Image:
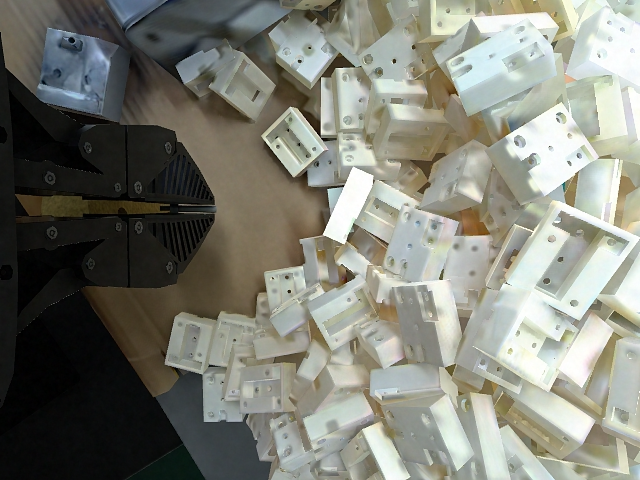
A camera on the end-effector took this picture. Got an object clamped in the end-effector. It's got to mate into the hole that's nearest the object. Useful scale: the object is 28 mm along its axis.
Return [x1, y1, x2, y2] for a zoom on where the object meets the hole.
[80, 140, 230, 290]
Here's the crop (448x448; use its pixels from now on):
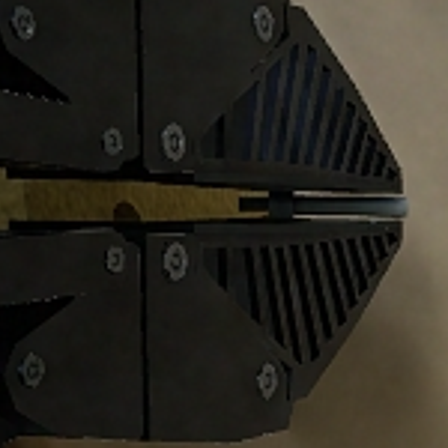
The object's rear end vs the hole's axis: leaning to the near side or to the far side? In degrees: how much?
19° to the far side
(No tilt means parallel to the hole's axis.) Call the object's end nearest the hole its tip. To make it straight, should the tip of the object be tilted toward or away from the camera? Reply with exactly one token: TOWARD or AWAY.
AWAY
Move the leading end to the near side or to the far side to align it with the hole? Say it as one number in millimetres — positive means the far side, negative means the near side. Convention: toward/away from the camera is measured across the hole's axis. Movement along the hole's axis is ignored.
+3.6
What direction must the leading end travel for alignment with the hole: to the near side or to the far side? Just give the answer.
far side
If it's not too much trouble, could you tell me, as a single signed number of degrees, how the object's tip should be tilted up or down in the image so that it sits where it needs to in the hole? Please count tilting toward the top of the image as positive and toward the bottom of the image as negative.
-12°
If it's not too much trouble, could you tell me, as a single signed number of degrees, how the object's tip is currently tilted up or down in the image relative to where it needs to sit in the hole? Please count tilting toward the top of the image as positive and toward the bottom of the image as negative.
+12°
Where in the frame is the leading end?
(239, 203)
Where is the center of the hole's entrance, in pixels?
(128, 225)
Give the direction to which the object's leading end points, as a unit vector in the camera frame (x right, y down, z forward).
[-0.96, -0.01, -0.29]
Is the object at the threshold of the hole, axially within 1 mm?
no
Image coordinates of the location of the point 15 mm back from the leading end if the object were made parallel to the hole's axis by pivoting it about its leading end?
(323, 190)
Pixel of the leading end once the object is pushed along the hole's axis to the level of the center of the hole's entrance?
(116, 223)
